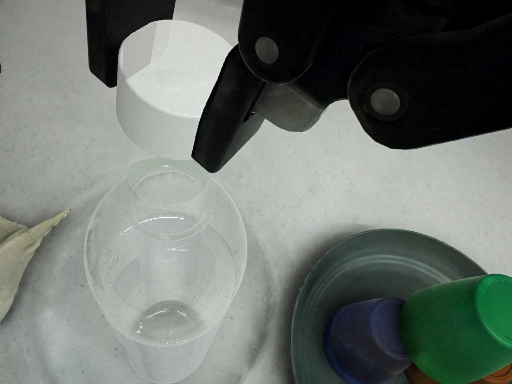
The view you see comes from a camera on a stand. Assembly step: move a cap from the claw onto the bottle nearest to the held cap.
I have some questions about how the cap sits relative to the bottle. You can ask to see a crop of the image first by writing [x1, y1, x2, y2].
[50, 20, 340, 310]
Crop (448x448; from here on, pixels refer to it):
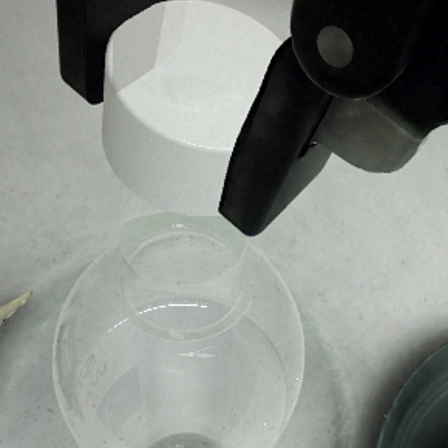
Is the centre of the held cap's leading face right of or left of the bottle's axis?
Right
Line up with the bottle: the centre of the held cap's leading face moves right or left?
Left
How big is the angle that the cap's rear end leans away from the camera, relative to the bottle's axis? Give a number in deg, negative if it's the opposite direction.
-3
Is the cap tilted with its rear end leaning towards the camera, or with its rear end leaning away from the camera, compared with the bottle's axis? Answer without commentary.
Towards
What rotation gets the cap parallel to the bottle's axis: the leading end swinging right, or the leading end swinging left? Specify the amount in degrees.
7° right
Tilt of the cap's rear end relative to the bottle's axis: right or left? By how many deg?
7° right
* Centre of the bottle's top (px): (184, 271)
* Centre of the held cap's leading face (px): (193, 142)
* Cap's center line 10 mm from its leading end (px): (202, 103)
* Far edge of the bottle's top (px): (185, 210)
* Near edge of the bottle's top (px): (182, 339)
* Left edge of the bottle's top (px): (107, 269)
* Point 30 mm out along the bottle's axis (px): (185, 192)
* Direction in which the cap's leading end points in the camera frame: [-0.31, 0.45, 0.84]
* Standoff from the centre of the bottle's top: 42.1 mm
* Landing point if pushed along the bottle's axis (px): (189, 264)
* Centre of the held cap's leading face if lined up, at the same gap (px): (185, 149)
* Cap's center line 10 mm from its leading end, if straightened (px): (194, 100)
